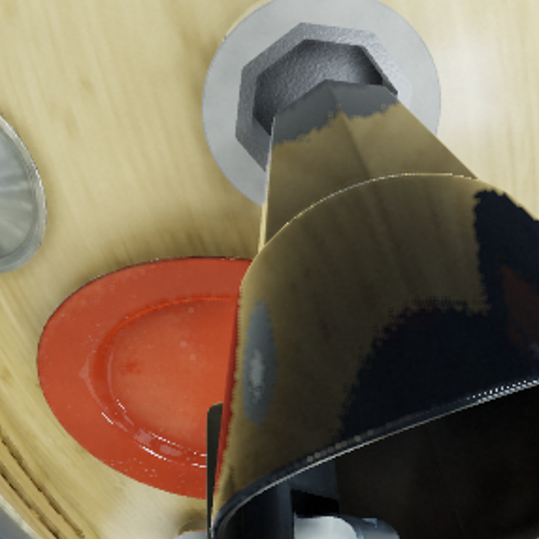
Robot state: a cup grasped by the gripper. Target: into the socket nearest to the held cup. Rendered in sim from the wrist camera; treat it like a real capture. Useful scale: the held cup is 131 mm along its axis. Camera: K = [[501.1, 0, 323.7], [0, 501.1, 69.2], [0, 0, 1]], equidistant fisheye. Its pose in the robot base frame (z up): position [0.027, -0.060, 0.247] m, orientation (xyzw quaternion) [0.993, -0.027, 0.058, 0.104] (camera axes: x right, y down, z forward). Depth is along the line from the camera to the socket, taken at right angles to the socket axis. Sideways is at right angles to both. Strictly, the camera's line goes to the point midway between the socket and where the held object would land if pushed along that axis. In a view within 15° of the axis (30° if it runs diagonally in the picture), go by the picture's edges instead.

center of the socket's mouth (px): [324, 112]
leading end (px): [341, 149]
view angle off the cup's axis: 28°
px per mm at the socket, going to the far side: 2.2

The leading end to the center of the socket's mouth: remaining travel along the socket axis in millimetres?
Unclear at this size: roughly 31 to 54 mm. A closer look would help.
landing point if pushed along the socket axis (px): [327, 118]

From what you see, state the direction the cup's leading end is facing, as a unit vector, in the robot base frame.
[0.00, 0.10, -0.99]

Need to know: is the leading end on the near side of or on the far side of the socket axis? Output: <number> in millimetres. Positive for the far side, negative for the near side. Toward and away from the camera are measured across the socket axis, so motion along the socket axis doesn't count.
3

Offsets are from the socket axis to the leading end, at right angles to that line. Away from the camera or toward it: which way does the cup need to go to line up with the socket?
toward

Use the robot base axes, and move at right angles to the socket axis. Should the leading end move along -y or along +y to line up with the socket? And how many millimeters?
+y, 3 mm

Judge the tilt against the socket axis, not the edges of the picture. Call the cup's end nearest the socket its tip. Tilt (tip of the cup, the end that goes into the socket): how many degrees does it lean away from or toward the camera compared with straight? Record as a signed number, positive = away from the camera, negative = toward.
-5°

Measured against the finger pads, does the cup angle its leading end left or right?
left

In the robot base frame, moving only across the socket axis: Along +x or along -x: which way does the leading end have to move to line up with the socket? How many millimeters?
-x, 1 mm

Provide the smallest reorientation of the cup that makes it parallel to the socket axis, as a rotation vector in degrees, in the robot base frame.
[-6, 0, 0]
